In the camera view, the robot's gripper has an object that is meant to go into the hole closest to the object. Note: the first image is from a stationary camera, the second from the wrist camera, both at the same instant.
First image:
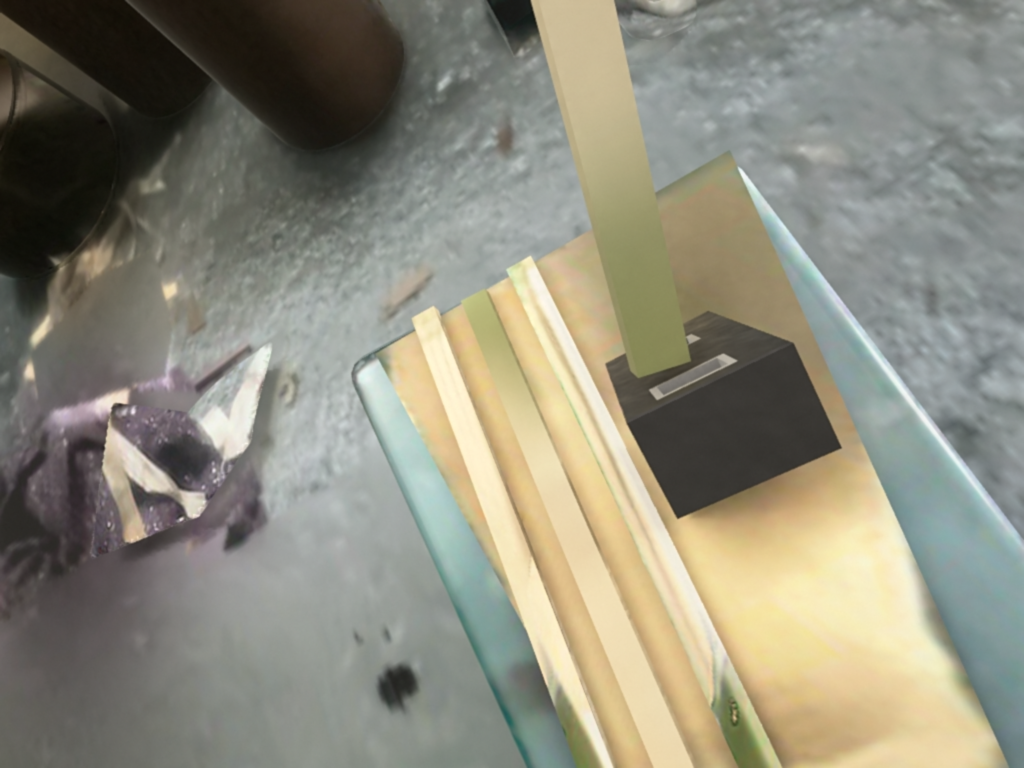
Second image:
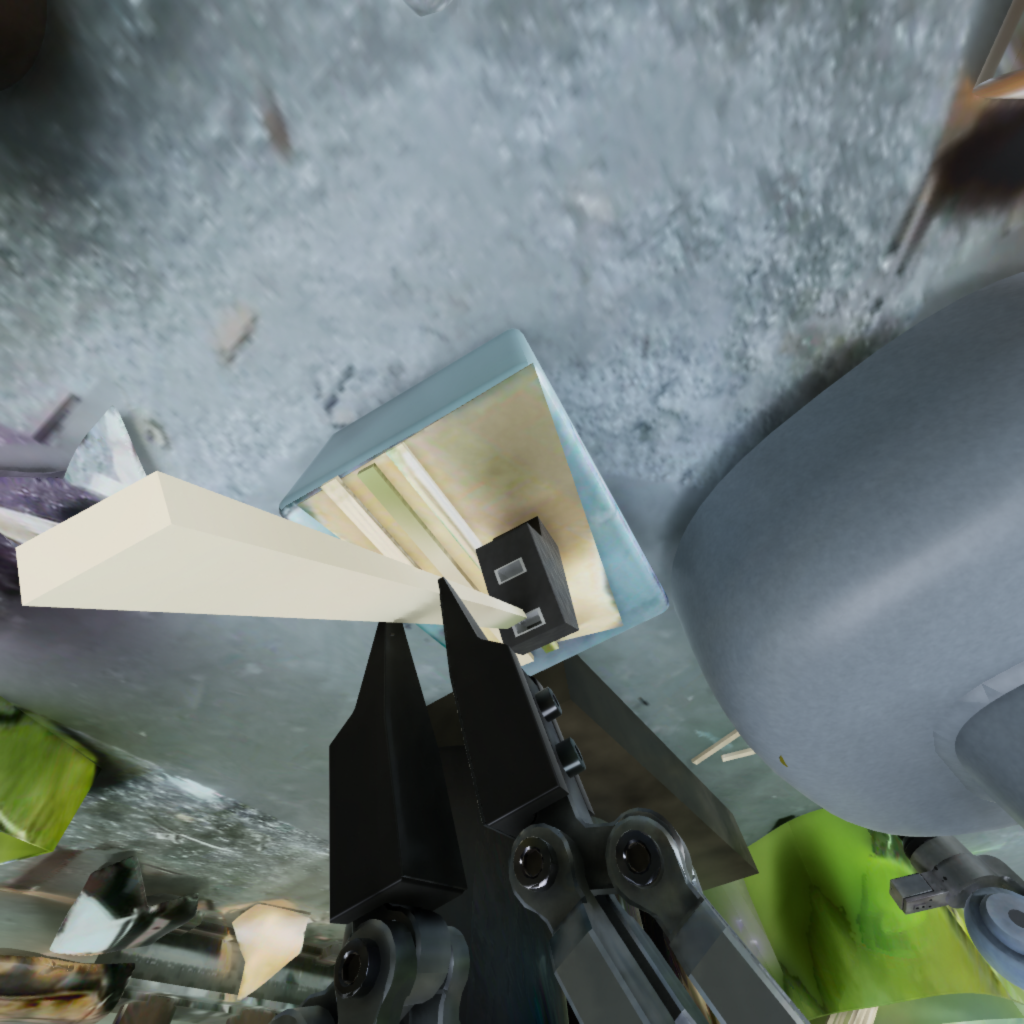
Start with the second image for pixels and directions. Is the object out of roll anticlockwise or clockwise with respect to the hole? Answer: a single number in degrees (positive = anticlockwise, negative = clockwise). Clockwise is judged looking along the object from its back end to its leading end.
+7
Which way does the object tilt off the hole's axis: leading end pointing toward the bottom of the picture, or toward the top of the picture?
Up
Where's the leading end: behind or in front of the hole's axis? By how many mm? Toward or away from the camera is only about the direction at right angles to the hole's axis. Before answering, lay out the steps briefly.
The second image: leading end at (514,619), hole at (527,622)
The first image: leading end at (660,367), hole at (690,376)
Let g be the gap along the axis, d the offset away from the second image's camera, and s the offset downward in the second image
s ≈ 1.5 mm
In the second image it looks 7.9 mm out along the axis: 0.41 g + 0.91 d - 0.01 s = 7.9
In the first image it looks 5.5 mm out along the axis: 0.96 g + 0.18 d - 0.23 s = 5.5
Solving: g = 4.9 mm, d = 6.5 mm
Answer: 6.5 mm behind
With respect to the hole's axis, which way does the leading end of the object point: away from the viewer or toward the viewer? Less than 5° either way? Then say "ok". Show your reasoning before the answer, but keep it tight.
If it were straight, the object would be seen about 26° from end-on
It's seen about 9° from end-on
Its back end leans 26 - 9 = 17° toward the viewer, so its leading end points away from the viewer
Answer: Away
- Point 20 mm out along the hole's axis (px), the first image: (657,308)
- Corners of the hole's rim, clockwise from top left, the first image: (656,387), (718,357), (728,363), (662,395)
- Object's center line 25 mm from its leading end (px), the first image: (639,280)
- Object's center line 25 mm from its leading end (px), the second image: (508,617)
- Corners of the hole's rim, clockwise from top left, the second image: (513,621), (537,609), (542,623), (517,634)
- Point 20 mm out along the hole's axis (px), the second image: (514,616)
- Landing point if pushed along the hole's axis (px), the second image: (517,620)
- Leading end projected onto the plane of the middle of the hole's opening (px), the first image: (668,382)
